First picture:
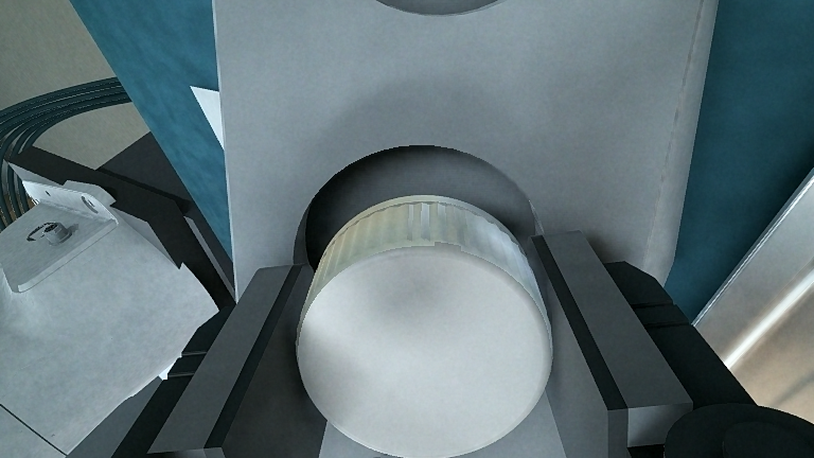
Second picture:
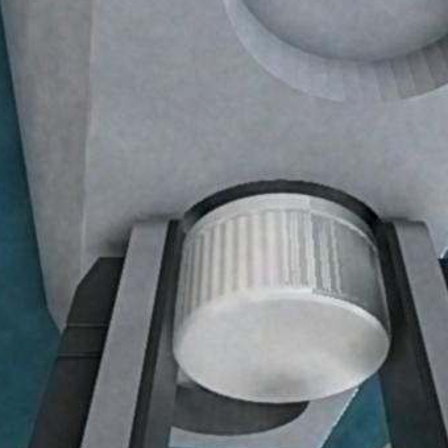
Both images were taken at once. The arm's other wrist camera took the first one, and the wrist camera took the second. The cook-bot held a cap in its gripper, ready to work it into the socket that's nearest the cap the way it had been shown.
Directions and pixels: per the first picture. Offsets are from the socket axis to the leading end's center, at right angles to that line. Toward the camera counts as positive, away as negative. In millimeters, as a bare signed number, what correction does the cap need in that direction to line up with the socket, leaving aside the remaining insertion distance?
3.3
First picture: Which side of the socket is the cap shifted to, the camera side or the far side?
The far side, 3.3 mm.
